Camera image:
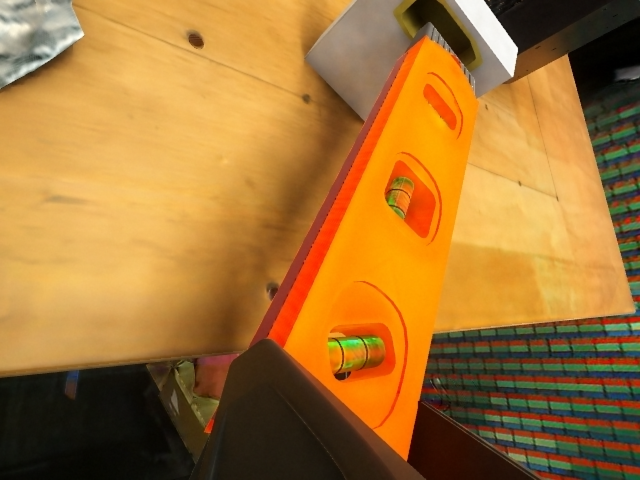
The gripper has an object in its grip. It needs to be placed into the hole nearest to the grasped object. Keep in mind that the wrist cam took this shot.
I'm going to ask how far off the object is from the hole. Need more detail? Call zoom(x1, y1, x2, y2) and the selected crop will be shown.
zoom(270, 0, 630, 360)
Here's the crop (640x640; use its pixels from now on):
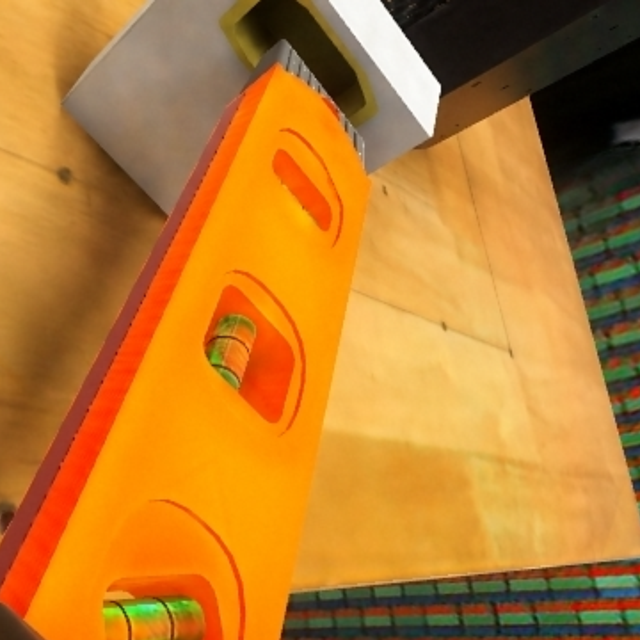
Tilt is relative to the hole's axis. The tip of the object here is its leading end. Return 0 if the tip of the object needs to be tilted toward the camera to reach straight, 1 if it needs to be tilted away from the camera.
0
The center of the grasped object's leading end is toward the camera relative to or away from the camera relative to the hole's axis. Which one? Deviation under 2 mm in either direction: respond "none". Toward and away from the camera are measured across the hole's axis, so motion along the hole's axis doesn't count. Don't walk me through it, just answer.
Away
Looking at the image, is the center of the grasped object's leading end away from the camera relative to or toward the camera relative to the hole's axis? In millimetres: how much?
Away, 5.1 mm
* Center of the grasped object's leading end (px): (314, 99)
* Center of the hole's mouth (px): (300, 65)
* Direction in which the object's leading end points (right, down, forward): [0.35, -0.71, 0.61]
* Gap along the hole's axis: 6.0 mm
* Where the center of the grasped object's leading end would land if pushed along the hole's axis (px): (317, 89)
